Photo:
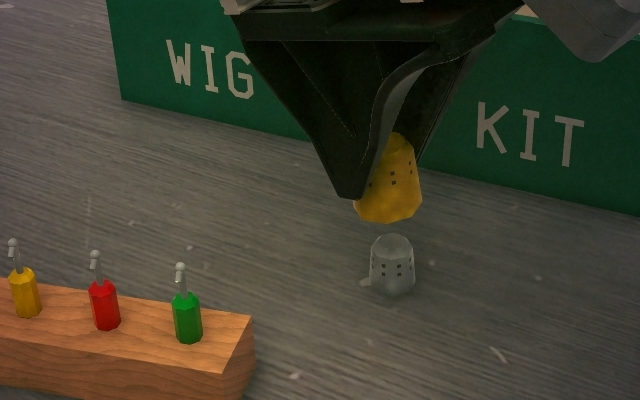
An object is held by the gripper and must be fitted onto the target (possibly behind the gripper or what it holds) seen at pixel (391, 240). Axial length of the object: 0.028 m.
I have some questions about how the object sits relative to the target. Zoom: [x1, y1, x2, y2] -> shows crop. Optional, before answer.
[300, 130, 440, 270]
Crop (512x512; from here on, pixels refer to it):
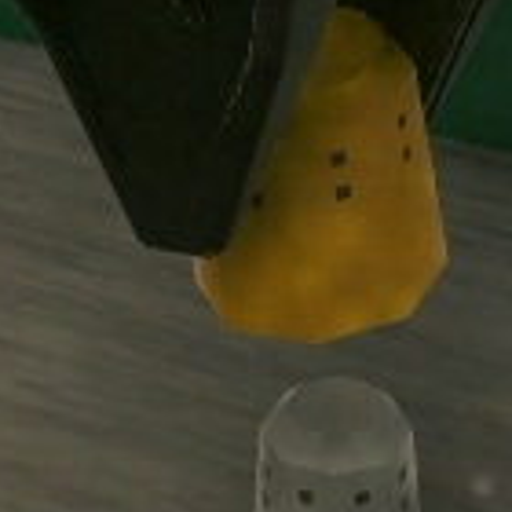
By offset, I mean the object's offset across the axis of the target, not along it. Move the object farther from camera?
Yes
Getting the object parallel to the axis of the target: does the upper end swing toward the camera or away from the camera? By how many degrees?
Toward, 1°
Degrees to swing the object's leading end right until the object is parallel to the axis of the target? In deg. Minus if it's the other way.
-6
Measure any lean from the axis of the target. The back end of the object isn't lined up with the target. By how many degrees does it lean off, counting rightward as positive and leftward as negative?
-6°
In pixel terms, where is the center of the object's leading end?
(321, 273)
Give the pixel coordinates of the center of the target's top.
(335, 405)
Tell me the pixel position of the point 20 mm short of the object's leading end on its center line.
(300, 114)
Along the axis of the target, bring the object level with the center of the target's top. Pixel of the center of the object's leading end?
(323, 412)
